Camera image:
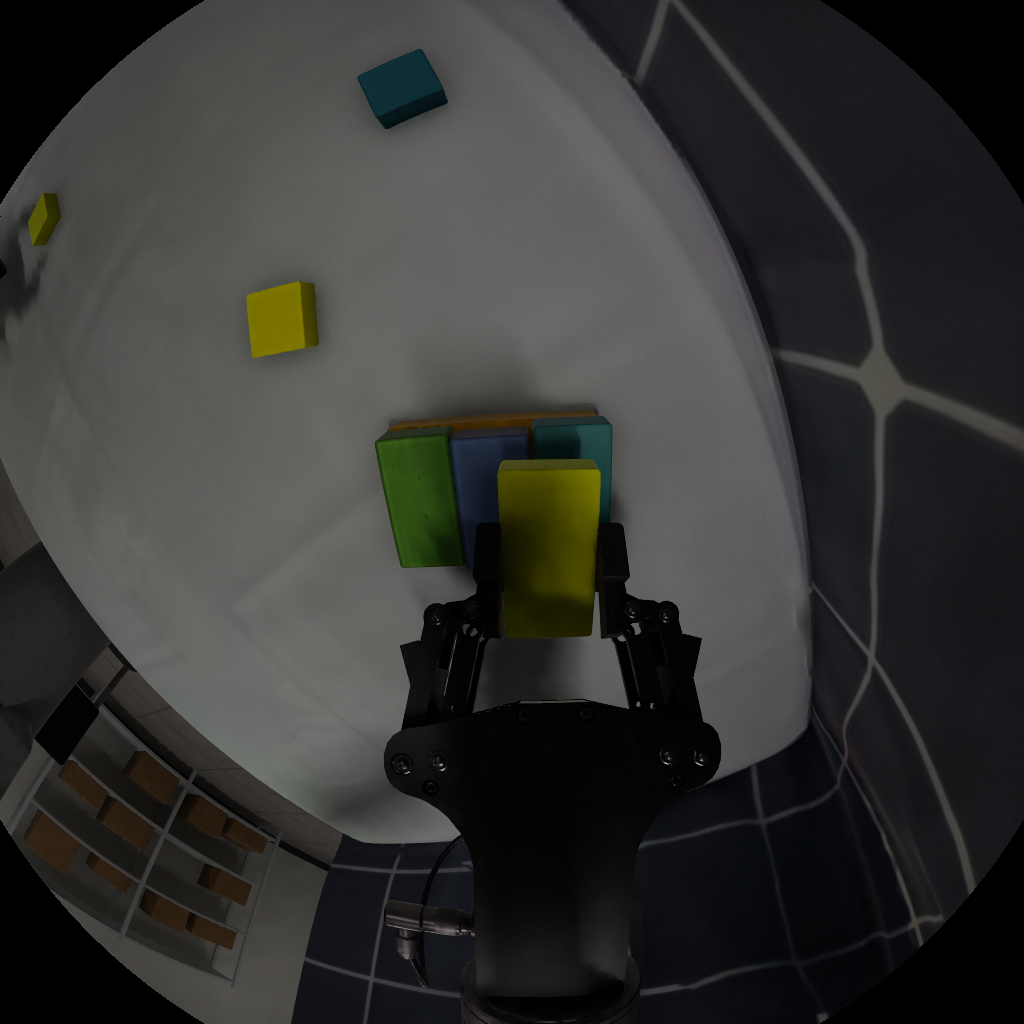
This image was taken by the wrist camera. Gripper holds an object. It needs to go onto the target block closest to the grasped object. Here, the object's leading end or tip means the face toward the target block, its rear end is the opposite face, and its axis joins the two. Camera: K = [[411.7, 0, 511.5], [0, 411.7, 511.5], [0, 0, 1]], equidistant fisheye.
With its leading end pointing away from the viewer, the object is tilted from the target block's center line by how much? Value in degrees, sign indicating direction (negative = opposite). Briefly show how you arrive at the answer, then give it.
If it were straight, the object would be seen about 30° from end-on
It's seen about 24° from end-on
Its rear end leans 30 - 24 = 6° toward the viewer, so its leading end points away from the viewer
Answer: 6
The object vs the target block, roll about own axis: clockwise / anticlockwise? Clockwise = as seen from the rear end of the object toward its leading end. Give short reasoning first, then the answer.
Across its leading end, its midline runs from (503, 544) to (591, 543)
Matched to the target block, that would run from (503, 545) to (591, 541)
So it's rolled about 2° clockwise
Answer: clockwise
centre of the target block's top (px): (494, 508)
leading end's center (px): (547, 543)
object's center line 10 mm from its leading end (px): (548, 556)
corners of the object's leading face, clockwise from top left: (500, 459), (594, 458), (587, 614), (506, 616)
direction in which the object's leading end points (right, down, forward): [0.04, -0.34, 0.94]
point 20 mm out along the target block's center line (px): (491, 531)
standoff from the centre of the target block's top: 28.0 mm
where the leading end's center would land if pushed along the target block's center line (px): (543, 509)
